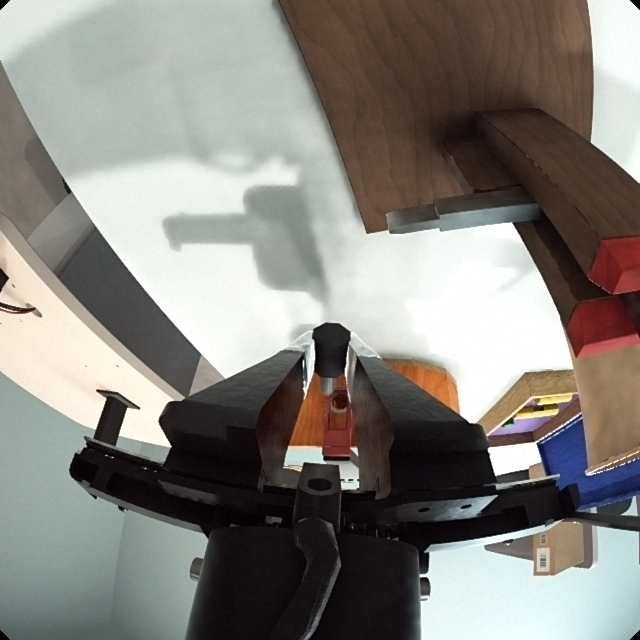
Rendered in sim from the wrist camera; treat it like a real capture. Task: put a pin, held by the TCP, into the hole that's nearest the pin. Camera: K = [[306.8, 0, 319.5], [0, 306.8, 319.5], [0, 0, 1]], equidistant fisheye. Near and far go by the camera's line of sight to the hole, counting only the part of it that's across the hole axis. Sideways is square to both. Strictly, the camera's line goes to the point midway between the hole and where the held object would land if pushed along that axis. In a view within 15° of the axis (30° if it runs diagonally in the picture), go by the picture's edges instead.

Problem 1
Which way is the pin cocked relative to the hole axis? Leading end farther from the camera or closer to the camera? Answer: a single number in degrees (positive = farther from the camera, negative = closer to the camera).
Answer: -3
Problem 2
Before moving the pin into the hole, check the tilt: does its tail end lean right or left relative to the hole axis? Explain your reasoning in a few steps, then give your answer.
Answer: Leading end at (327, 392)
30 mm back along its center line: (330, 353)
If it were straight, that would be at (311, 364)
The difference has a component of 21.8 px right
At about 2.18 px/mm, that's 21.8 / 2.18 = 10.0 mm
Its tail end leans asin(10.0 / 30) = 19° that way, so its leading end points left
So: right
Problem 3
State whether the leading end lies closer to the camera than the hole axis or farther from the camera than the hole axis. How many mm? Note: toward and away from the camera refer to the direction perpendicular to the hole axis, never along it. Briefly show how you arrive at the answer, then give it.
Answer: Leading end at (327, 392), hole at (338, 409)
Gap along the axis ≈ 22.9 mm
Pushed straight in, it lands at (335, 407)
Its miss has a component of 3.2 px farther from the camera
Scale that way ≈ 1.5 px/mm
Offset = 3.2 / 1.5 = 2.1 mm
So: 2.1 mm farther
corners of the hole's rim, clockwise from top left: (331, 391), (347, 391), (345, 429), (328, 429)
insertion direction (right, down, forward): [0.25, 0.60, 0.76]
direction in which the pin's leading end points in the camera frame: [-0.03, 0.76, 0.64]
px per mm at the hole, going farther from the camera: 1.5
